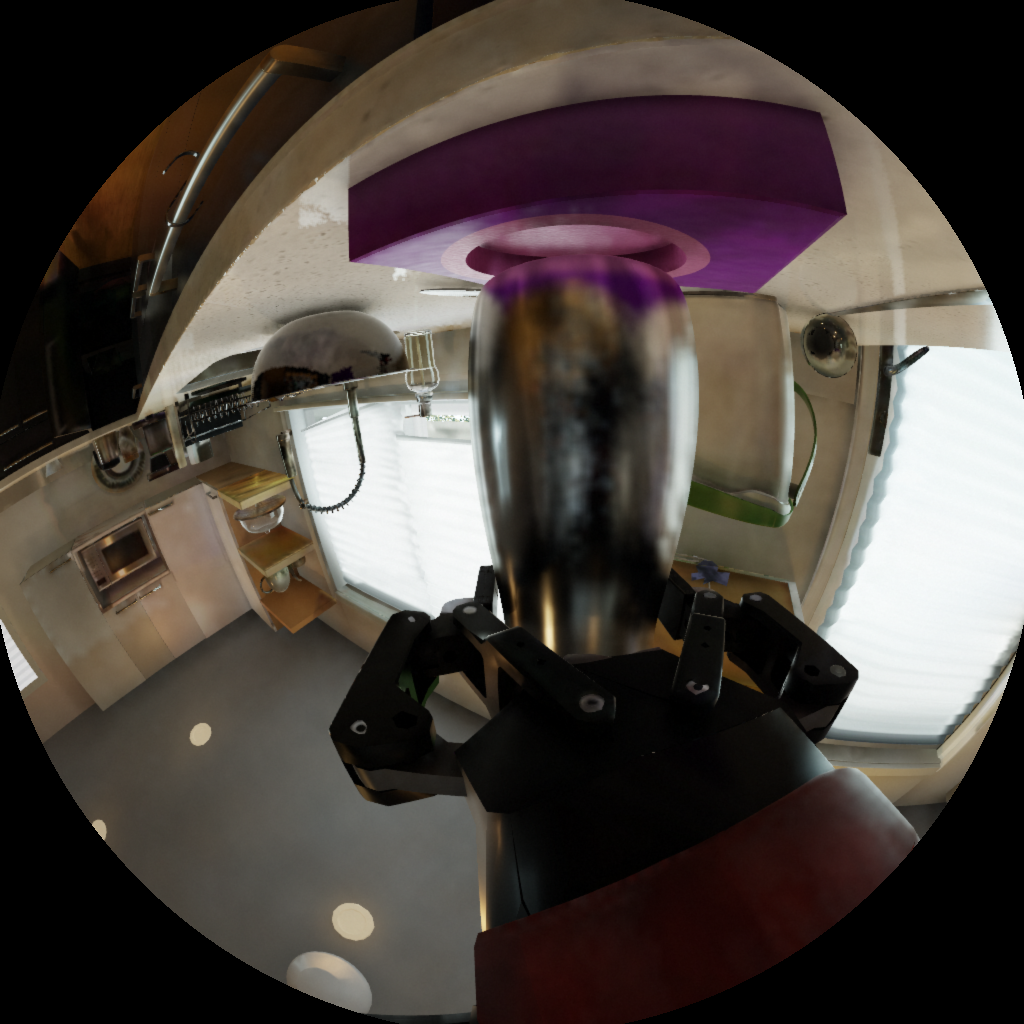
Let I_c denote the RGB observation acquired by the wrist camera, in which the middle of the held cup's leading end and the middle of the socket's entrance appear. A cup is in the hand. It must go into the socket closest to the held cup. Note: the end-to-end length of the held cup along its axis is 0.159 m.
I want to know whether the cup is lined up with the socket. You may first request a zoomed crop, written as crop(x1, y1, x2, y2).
crop(310, 110, 940, 740)
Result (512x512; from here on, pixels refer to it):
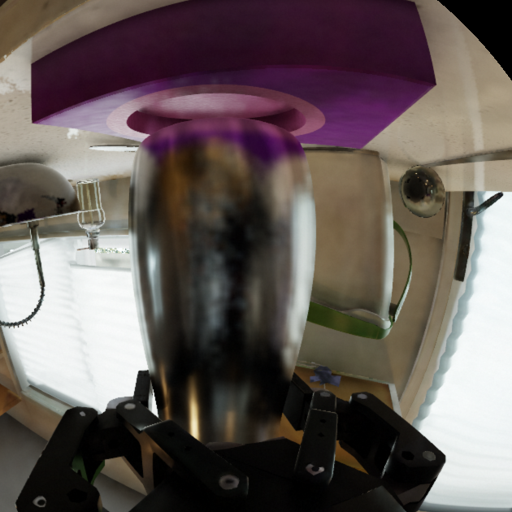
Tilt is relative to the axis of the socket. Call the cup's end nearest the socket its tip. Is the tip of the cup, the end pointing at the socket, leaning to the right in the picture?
No
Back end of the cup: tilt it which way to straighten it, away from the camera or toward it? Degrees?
Away from the camera, 9.2°
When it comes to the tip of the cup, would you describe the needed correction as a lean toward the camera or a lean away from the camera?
Toward
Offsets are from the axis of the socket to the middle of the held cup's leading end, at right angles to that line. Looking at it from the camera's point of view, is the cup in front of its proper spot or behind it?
front
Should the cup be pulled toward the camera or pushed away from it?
pushed
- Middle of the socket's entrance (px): (217, 121)
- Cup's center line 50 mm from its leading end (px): (225, 250)
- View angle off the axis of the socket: 75.6 degrees
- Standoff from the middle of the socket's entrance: 14.6 mm
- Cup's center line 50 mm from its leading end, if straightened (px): (222, 249)
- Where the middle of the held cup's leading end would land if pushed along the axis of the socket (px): (218, 119)
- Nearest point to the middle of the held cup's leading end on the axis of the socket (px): (218, 149)
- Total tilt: 9.3 degrees
